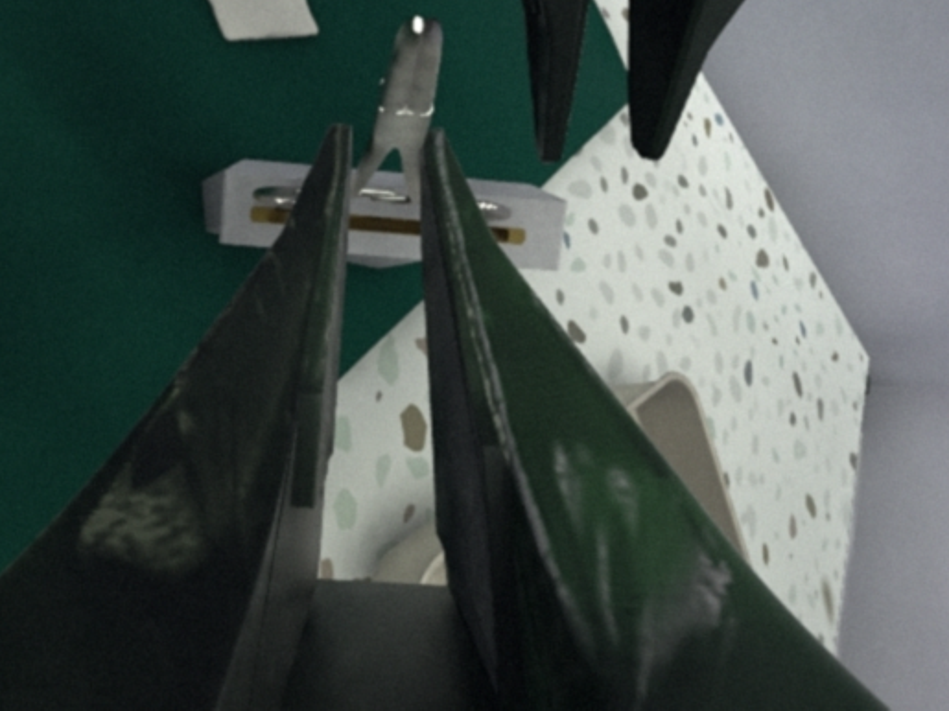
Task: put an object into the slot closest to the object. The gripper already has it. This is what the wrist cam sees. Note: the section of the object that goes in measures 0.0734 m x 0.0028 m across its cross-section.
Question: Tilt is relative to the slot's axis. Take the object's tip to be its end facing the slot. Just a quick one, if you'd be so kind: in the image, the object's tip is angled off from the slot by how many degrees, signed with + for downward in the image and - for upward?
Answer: +16°
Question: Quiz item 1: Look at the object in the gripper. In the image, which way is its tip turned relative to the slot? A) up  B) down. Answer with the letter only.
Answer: B
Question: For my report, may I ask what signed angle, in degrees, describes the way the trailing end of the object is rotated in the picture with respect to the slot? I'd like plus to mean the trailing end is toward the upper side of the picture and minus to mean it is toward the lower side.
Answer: +16°
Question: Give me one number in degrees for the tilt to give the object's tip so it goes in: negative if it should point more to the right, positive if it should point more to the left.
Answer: +2°
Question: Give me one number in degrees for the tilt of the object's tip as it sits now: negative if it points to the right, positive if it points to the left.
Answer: -2°
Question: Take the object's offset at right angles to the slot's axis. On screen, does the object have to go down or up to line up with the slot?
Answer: Down
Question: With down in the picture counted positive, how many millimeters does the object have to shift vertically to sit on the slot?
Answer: 5.1 mm
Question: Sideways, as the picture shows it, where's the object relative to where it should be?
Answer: Too far left
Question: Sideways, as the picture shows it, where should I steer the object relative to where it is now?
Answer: Further right
